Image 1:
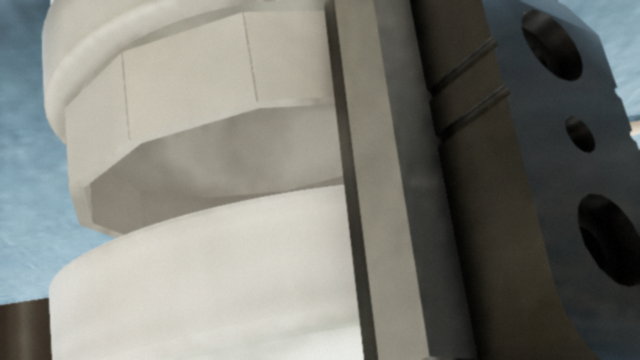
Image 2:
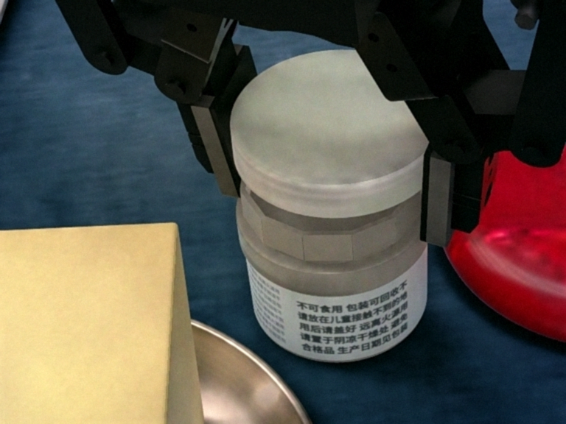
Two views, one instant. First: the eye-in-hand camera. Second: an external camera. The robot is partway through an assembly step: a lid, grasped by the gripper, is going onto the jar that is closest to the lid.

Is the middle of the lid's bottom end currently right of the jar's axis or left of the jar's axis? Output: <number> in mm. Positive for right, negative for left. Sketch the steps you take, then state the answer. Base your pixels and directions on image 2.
Leading end at (338, 146), jar at (330, 172)
Gap along the axis ≈ 7.9 mm
Pushed straight on, it lands at (340, 170)
Its miss has a component of 9.4 px right
Scale that way ≈ 3.98 px/mm
Offset = 9.4 / 3.98 = 2.4 mm
So: 2.4
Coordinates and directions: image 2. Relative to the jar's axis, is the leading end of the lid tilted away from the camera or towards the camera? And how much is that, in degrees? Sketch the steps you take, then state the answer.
If it were straight, the lid would be seen about 49° from end-on
It's seen about 49° from end-on
Its rear end leans 49 - 49 = 0°
So: 0°
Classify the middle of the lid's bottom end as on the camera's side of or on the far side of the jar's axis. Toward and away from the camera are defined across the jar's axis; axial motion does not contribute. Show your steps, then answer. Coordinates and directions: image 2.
Image 2: leading end at (338, 146), jar at (330, 172)
Image 1: leading end at (293, 262), jar at (279, 191)
Let g be the gap along the axis, d the offset away from image 2's camera, and s the offset to the right in image 2
s ≈ 2.4 mm
In image 2 it looks 6.3 mm out along the axis: 0.74 g + 0.67 d = 6.3
In image 1 it looks 0.3 mm across the axis (right is positive): 0.99 d - 0.14 s = 0.3
Solving: g = 7.9 mm, d = 0.6 mm
So: Far side
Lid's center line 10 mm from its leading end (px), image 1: (308, 350)
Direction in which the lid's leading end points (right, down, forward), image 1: [-0.18, -0.93, 0.32]
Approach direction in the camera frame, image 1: [-0.17, -0.93, 0.33]
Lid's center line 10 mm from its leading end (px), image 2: (336, 115)
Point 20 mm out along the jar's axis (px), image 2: (326, 111)
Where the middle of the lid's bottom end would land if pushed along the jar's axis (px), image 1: (282, 197)
